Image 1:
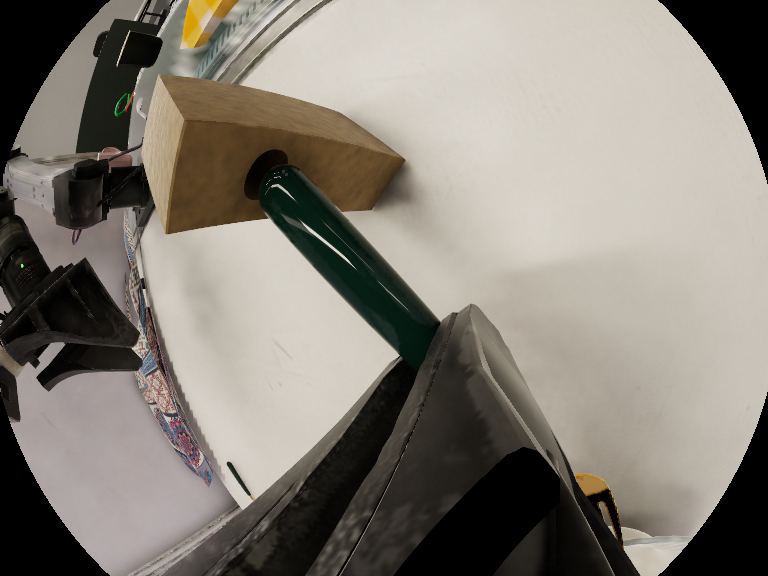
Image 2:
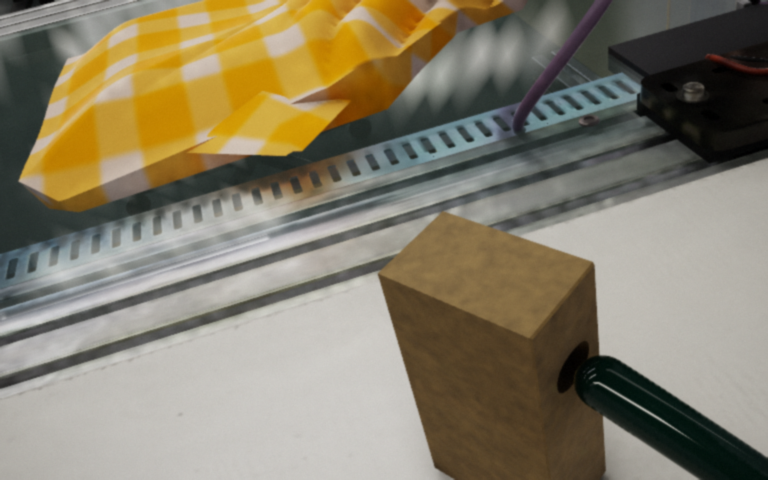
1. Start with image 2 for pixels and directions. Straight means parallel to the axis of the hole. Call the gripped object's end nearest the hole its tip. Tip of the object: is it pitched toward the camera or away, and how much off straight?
Toward, 4°

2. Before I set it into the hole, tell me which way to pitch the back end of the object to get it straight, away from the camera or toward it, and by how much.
Toward the camera by 4°

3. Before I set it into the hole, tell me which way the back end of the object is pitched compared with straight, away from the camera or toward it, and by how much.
Away from the camera by 4°

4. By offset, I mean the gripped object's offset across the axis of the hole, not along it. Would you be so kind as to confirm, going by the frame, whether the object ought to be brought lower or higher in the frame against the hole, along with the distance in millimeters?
Lower, 1 mm

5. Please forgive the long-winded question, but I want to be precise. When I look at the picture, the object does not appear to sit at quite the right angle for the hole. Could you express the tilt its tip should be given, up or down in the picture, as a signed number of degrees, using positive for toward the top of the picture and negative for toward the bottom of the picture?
-10°
